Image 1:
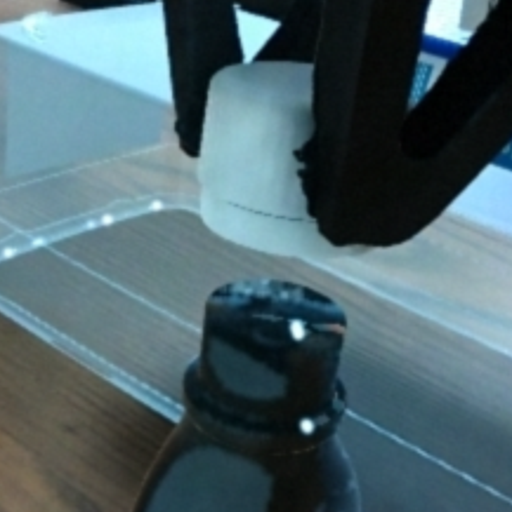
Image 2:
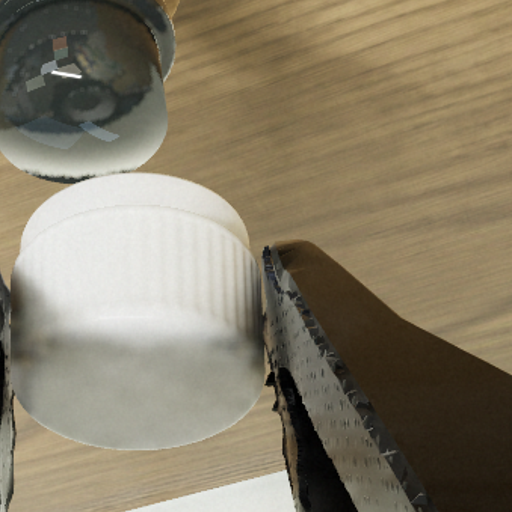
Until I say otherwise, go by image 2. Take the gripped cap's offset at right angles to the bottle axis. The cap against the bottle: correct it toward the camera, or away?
toward the camera
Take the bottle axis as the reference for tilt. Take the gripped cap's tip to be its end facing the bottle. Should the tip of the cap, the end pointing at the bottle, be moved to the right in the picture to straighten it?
No
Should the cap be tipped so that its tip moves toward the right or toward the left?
Its tip should move toward the left.
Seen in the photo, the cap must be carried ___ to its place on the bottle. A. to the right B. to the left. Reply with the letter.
B
